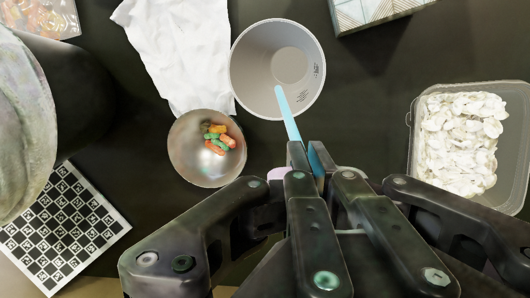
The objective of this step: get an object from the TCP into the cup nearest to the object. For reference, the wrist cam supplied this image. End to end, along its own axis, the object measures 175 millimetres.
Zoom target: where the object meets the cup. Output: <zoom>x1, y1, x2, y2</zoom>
<zoom>180, 0, 400, 220</zoom>
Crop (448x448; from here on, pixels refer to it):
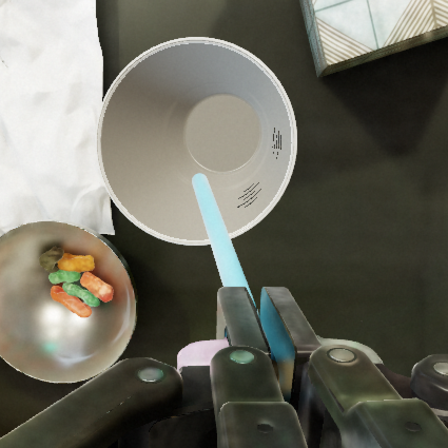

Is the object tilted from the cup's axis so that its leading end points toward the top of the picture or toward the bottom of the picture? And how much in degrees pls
up, 11 deg

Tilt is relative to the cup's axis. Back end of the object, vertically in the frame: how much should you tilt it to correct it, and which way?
11°, up

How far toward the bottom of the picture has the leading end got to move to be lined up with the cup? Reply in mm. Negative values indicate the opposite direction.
-14.5

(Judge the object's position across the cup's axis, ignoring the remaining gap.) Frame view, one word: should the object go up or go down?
up

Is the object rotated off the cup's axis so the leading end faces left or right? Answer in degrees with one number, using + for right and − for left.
-12

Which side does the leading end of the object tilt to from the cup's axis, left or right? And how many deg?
left, 12 deg

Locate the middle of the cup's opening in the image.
[193, 145]

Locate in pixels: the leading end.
[199, 180]

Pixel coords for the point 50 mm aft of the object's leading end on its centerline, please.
[211, 216]

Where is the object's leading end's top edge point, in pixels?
[199, 172]

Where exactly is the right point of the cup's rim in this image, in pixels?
[292, 146]

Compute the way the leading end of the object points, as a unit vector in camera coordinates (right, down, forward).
[-0.06, -0.45, 0.89]

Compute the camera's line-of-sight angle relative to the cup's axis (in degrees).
8 deg

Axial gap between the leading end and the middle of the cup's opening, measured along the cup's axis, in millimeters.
Can't tell exactly from nearly end-on: roughly 11 to 44 mm. A look from the side would settle it.

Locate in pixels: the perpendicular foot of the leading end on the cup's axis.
[187, 147]

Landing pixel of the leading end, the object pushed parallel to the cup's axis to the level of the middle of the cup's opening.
[204, 176]
